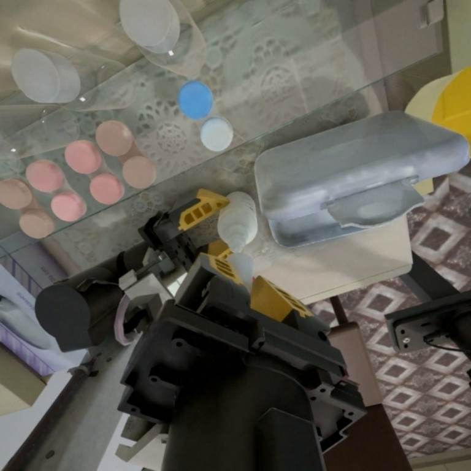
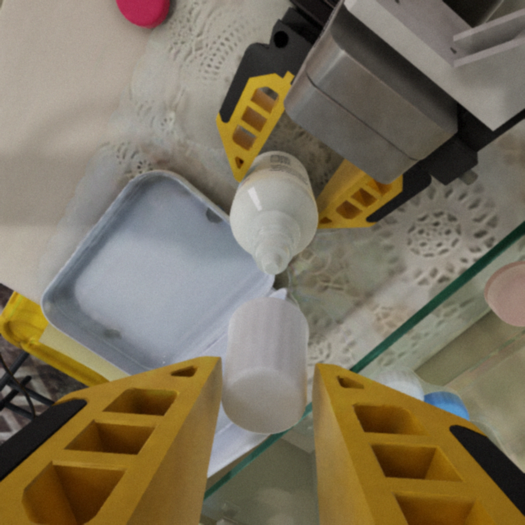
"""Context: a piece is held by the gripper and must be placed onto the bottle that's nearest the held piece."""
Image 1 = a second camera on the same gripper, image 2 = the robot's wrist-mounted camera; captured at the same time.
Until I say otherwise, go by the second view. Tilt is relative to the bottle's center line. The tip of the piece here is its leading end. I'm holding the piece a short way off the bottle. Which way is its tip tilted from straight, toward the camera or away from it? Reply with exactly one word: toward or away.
away
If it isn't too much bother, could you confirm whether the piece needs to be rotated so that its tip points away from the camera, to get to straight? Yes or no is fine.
No
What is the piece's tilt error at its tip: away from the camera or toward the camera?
The tip is off by 4.4° away from the camera.
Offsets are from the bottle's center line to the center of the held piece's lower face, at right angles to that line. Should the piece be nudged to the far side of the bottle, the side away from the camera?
No
